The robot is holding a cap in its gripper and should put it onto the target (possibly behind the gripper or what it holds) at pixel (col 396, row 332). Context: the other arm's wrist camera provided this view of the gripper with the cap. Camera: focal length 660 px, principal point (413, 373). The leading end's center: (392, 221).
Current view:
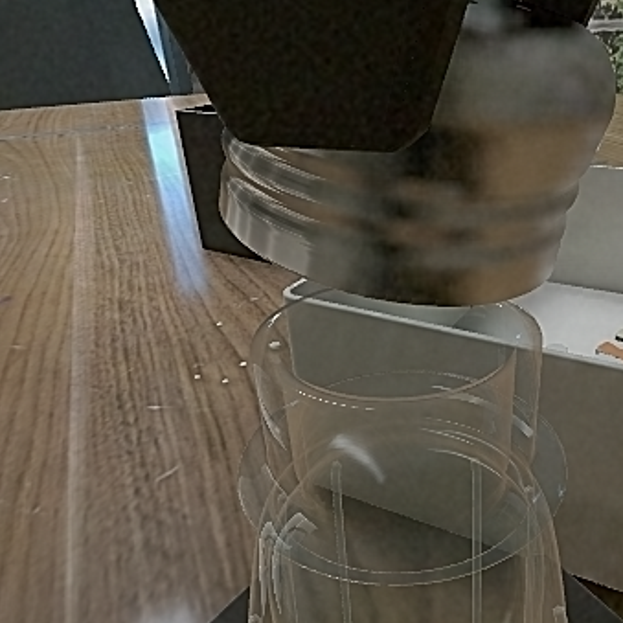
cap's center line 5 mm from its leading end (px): (401, 172)
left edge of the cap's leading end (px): (222, 193)
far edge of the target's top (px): (394, 276)
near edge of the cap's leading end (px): (392, 303)
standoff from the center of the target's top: 10.7 mm
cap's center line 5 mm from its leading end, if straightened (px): (390, 170)
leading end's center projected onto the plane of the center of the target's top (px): (396, 317)
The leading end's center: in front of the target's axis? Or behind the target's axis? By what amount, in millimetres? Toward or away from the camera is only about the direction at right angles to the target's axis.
3.6 mm behind
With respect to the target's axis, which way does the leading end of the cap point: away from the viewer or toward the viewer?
away
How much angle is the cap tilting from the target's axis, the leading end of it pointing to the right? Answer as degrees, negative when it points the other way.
-12
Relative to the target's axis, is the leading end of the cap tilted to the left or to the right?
left
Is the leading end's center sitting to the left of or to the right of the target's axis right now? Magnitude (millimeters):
0.1 mm right
